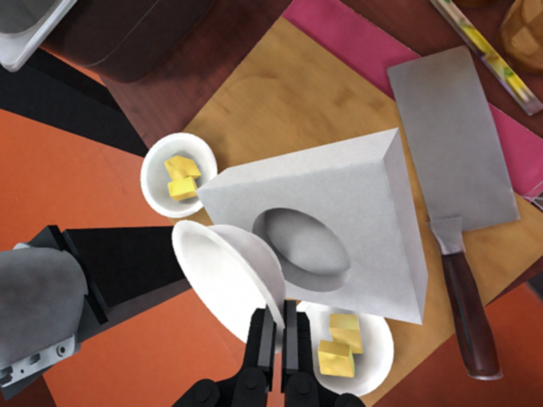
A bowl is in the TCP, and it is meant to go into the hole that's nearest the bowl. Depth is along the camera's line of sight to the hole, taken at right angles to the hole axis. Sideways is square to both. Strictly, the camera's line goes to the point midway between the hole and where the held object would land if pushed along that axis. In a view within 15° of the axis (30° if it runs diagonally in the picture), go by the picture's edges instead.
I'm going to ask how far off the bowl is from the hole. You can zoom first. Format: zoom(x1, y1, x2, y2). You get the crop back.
zoom(110, 117, 400, 407)
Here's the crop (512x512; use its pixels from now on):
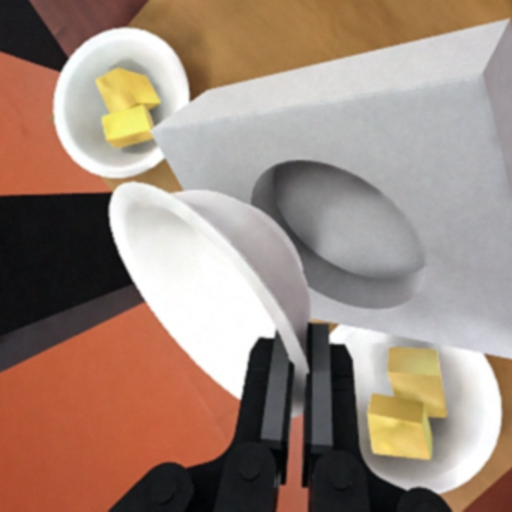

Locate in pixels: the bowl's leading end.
(261, 247)

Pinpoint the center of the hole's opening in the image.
(330, 239)

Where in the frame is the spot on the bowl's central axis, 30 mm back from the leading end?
(203, 298)

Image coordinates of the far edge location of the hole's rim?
(297, 278)

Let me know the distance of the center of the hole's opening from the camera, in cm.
17.3 cm

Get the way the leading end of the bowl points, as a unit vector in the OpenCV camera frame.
[0.63, -0.46, 0.62]

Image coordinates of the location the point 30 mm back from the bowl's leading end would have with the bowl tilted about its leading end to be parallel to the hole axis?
(213, 306)

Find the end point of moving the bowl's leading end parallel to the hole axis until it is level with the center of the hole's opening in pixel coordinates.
(277, 226)

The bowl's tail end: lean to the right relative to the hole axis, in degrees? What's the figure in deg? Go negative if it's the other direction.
-8

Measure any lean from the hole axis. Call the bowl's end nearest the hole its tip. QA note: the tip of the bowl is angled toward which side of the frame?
Right

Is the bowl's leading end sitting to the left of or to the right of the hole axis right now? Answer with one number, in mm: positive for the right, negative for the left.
-19.4

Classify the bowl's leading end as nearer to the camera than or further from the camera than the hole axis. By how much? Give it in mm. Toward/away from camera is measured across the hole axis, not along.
Further, 14.0 mm

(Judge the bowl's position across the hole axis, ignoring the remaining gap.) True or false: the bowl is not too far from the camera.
False
